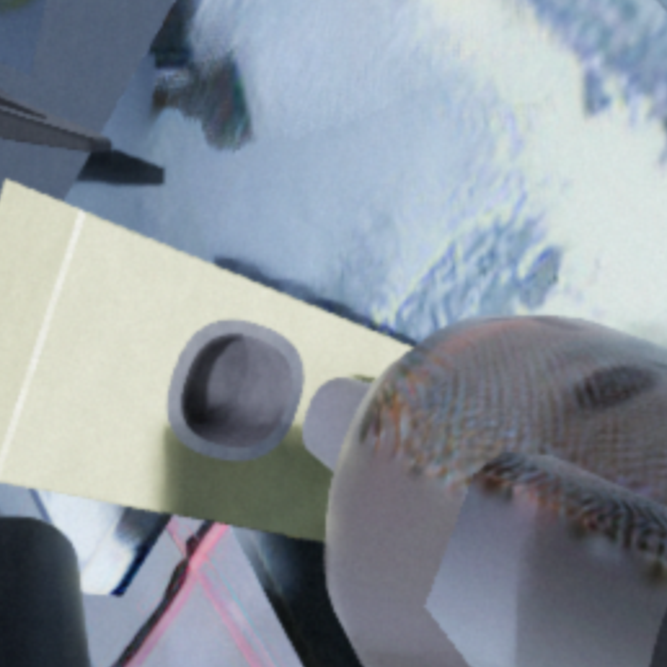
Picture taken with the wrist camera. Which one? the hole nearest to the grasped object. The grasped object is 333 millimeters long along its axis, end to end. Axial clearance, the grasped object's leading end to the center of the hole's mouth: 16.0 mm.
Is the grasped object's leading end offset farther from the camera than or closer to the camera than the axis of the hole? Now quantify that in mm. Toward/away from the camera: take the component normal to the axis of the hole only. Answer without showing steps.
11 mm farther

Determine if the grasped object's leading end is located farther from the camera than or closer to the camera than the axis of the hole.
Farther

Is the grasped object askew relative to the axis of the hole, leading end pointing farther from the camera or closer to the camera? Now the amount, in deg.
1° closer

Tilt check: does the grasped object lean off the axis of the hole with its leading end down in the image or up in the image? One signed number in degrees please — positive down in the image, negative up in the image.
-1

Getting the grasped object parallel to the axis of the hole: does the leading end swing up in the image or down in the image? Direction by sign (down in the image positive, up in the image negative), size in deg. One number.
1
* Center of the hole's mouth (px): (238, 392)
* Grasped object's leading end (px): (342, 420)
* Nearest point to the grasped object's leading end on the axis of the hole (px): (287, 417)
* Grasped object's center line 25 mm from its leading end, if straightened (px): (427, 463)
